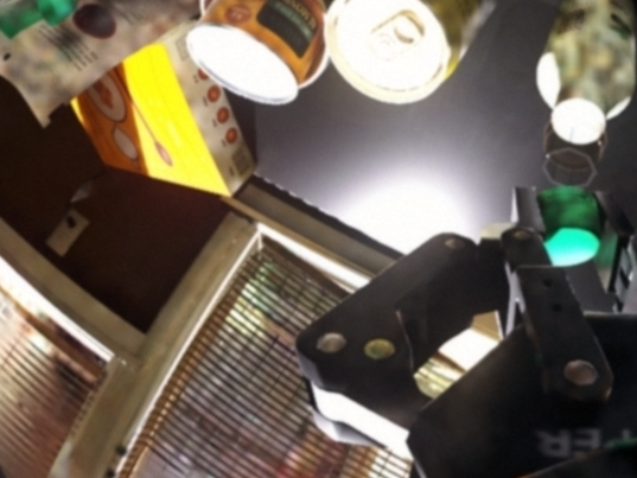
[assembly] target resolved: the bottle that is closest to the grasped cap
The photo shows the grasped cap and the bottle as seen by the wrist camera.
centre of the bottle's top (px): (568, 169)
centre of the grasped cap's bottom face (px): (563, 208)
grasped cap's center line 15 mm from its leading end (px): (566, 241)
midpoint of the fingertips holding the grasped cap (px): (560, 213)
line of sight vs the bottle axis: 42°
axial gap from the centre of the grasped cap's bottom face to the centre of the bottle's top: 9.9 mm
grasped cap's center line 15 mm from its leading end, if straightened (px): (556, 239)
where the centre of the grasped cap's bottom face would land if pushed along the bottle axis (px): (566, 190)
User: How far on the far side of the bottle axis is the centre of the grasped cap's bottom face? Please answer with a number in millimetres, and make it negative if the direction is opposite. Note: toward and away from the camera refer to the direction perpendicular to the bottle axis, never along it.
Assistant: 10.8
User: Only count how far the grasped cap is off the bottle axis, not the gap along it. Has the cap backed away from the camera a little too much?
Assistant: Yes
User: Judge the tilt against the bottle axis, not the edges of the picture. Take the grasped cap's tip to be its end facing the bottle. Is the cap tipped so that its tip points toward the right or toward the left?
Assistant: Its tip points toward the left.
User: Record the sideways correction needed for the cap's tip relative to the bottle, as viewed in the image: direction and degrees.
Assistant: Right, 13°
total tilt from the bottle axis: 14°
